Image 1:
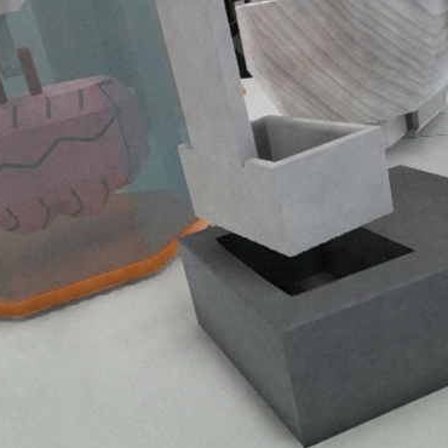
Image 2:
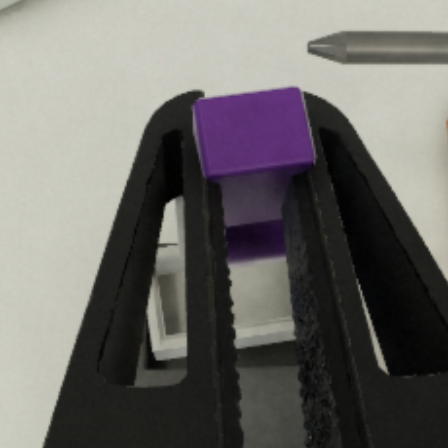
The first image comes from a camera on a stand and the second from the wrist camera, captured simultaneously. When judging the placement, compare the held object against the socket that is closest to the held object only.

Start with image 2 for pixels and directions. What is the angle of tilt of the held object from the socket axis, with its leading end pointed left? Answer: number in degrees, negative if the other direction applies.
0
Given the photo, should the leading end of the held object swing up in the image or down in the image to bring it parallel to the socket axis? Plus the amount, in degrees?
Up, 1°
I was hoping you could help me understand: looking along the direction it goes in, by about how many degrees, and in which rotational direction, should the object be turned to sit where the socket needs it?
7° clockwise
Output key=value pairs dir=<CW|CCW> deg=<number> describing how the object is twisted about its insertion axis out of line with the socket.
dir=CCW deg=7
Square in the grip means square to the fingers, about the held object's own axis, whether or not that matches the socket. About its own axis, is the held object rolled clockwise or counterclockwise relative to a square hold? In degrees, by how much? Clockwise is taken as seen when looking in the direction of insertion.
Counterclockwise, 7°
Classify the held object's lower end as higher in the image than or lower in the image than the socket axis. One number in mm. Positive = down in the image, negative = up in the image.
-2
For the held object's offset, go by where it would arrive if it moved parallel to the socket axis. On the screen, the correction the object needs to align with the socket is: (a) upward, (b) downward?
(b) downward
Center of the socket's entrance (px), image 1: (303, 244)
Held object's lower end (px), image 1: (286, 214)
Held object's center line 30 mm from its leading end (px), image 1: (254, 62)
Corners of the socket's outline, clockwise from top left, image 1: (212, 239), (313, 205), (416, 250), (288, 298)
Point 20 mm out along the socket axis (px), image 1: (285, 148)
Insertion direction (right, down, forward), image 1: [0.21, 0.91, 0.37]
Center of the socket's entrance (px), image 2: (224, 316)
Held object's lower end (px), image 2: (228, 302)
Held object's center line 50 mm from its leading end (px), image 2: (236, 248)
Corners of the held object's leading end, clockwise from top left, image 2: (142, 267), (297, 244), (314, 336), (156, 361)
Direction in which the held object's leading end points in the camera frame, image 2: [-0.02, 0.34, 0.94]
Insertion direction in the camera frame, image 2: [-0.03, 0.32, 0.95]
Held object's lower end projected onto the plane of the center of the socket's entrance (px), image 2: (226, 307)
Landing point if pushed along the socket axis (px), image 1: (292, 247)
